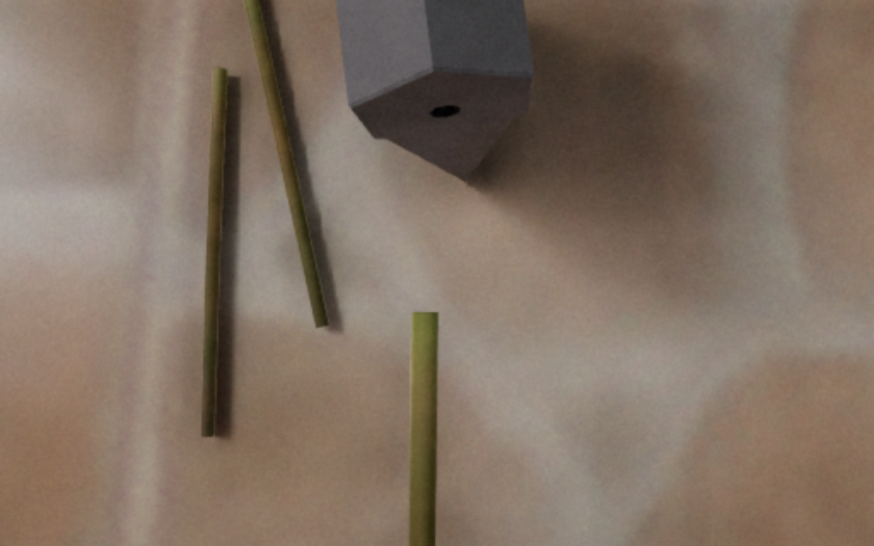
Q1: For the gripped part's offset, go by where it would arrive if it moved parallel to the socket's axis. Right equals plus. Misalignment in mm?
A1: -6.8 mm
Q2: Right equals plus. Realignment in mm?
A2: 6.8 mm
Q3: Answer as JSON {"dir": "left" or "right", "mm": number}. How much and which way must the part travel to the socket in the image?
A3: {"dir": "right", "mm": 6.8}
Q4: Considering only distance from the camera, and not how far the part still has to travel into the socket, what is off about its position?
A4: It is too close to the camera
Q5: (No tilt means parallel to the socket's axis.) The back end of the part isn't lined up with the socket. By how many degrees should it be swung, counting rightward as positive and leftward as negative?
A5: +8°
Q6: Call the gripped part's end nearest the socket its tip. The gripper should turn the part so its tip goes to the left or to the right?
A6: So the tip goes to the left.
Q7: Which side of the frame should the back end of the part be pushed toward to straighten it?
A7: Right
